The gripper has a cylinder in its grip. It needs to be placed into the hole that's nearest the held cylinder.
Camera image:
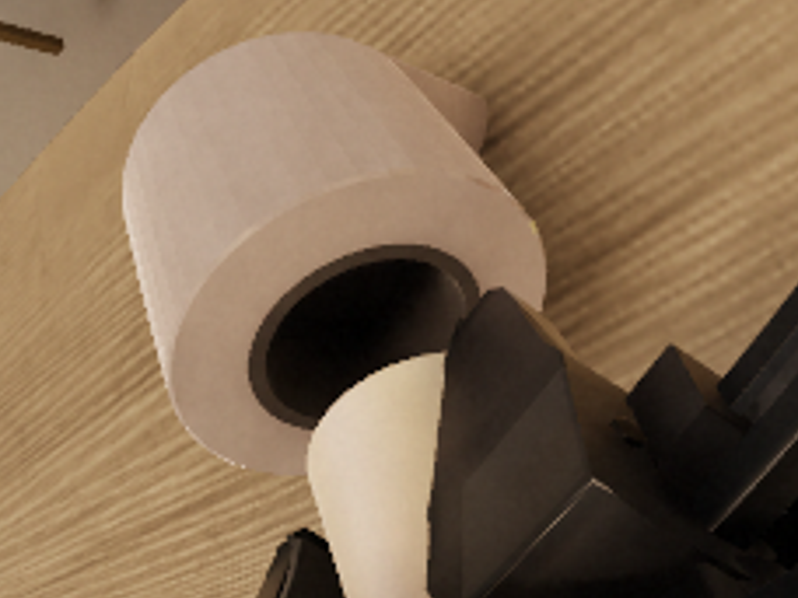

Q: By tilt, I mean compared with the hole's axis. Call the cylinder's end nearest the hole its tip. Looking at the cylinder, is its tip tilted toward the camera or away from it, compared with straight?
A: away

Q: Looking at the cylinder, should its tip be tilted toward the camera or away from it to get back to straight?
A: toward

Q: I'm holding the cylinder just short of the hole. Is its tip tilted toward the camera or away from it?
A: Away from the camera.

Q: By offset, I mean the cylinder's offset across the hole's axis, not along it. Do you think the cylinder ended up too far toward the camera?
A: Yes

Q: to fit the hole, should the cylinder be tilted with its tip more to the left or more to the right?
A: left

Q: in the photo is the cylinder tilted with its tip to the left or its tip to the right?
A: right
